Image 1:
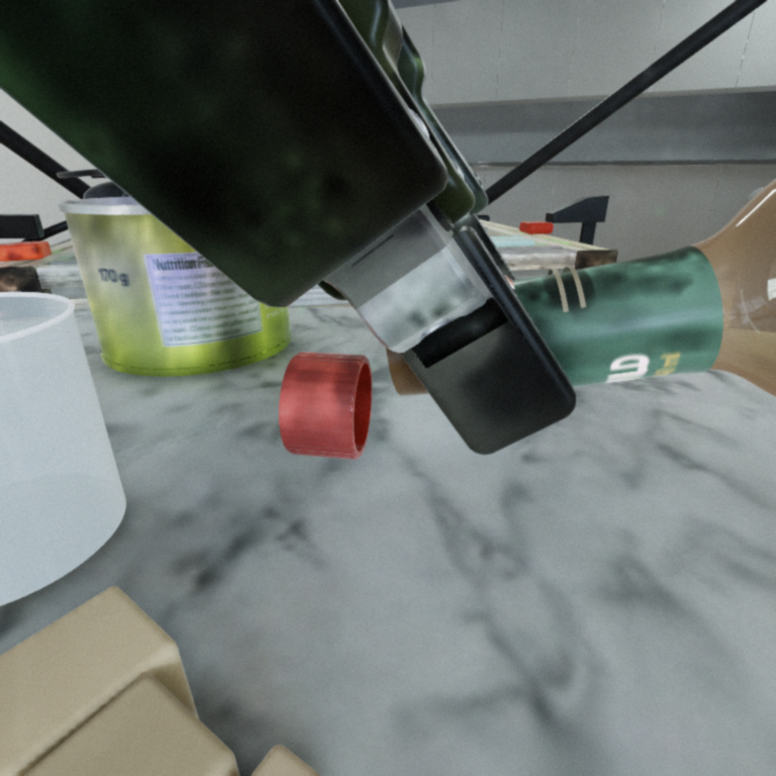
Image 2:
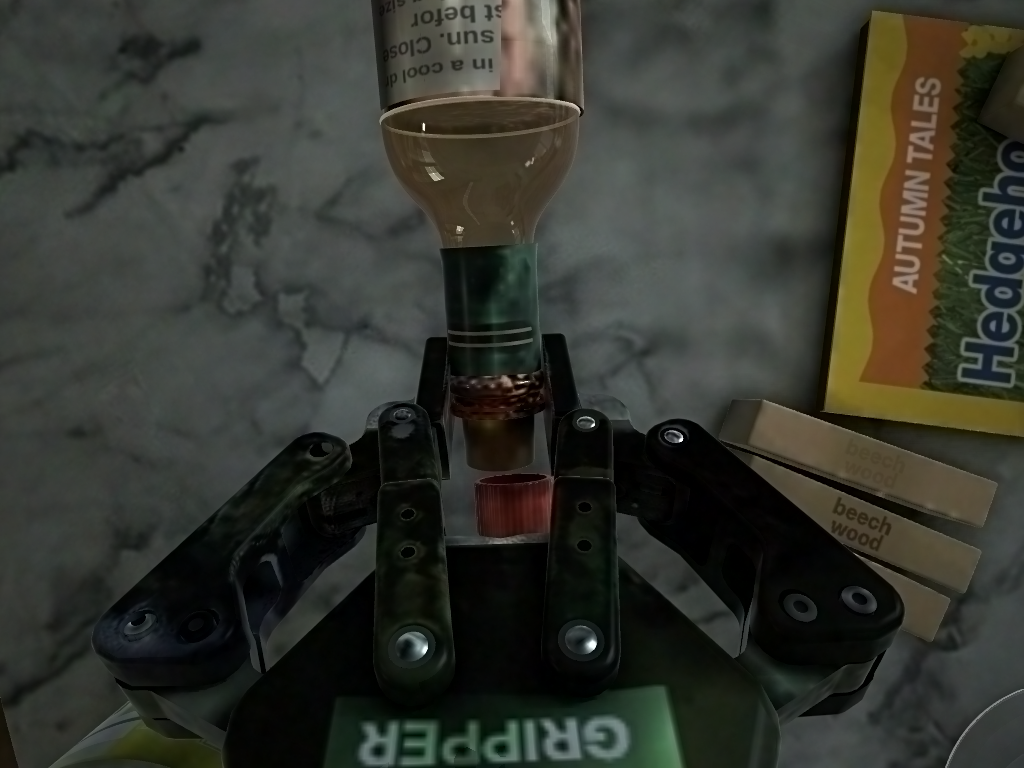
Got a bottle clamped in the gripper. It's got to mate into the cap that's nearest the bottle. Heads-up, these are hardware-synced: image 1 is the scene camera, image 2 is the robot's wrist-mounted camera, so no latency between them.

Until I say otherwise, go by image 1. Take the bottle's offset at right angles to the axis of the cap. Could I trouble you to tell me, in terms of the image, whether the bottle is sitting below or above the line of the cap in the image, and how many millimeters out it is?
Above, 12.3 mm
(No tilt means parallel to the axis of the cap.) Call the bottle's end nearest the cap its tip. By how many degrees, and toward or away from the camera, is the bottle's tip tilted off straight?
5 degrees, away from the camera.
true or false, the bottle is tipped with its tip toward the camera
false
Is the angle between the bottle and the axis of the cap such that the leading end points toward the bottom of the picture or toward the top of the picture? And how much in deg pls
11° down
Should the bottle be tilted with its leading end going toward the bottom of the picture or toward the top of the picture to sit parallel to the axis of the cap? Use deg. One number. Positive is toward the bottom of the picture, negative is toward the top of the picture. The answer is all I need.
-11
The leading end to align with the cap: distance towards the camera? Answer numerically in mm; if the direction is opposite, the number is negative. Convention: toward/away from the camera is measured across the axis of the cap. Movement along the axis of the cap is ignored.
-1.9
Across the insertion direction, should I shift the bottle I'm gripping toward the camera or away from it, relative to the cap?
I should shift it away from the camera.
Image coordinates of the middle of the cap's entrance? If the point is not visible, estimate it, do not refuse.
[362, 407]
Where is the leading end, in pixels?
[395, 354]
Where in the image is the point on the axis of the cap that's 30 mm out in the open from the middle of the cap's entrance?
[497, 416]
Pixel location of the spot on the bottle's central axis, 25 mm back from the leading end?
[511, 336]
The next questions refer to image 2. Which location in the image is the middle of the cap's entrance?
[513, 479]
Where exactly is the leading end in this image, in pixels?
[500, 460]
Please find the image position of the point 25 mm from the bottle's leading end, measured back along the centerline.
[495, 372]
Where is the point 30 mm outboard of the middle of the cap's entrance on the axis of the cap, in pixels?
[507, 378]
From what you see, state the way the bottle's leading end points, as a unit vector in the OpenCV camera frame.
[0.05, 0.98, 0.21]
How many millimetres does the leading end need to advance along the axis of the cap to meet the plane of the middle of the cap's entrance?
7.1 mm
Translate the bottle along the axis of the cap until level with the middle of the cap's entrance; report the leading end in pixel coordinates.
[502, 486]
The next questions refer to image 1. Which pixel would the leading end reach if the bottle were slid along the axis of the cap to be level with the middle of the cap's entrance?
[364, 352]
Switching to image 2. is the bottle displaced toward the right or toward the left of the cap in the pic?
toward the left
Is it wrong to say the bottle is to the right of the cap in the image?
Yes
